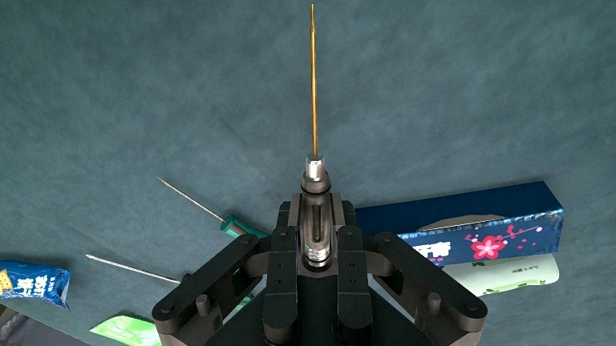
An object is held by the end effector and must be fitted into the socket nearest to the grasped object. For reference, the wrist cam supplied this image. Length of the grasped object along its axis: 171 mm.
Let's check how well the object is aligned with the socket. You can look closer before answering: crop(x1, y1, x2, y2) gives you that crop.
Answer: crop(270, 190, 370, 290)
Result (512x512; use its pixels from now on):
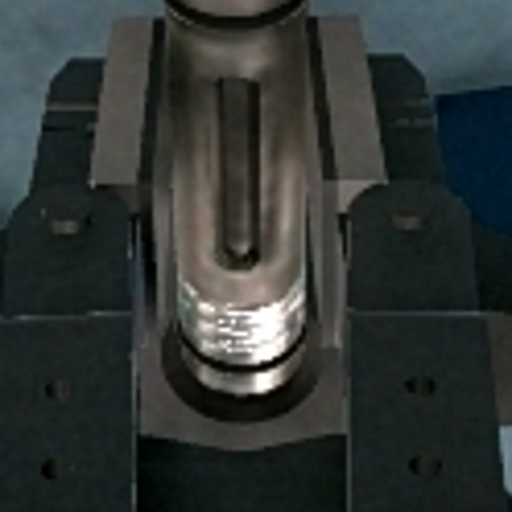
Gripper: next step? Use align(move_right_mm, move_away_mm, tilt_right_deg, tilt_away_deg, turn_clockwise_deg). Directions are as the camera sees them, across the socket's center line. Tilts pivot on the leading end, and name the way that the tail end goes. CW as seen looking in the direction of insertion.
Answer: align(0.0, 0.6, 0, -3, 0)
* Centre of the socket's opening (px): (242, 351)
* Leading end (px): (242, 350)
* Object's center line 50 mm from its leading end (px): (237, 94)
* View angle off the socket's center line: 36 deg
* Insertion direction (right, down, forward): [0.03, 0.76, 0.65]
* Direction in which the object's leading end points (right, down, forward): [0.03, 0.80, 0.60]
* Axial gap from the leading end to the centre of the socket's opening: 1.1 mm
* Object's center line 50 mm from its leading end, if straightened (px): (236, 110)
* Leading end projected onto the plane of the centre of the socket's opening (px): (242, 355)
